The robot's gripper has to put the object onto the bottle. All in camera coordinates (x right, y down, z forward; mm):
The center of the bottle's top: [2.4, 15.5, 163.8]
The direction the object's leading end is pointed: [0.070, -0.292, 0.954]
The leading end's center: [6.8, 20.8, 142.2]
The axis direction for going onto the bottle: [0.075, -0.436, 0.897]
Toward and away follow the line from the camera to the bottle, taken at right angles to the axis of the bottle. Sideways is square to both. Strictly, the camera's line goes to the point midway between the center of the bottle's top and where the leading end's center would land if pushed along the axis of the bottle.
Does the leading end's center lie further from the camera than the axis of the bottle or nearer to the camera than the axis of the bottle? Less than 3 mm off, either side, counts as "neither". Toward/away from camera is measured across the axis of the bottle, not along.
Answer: nearer

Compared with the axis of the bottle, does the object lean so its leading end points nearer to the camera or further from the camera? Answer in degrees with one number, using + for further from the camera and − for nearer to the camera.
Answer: +9

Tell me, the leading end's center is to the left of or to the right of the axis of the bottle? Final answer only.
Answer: right
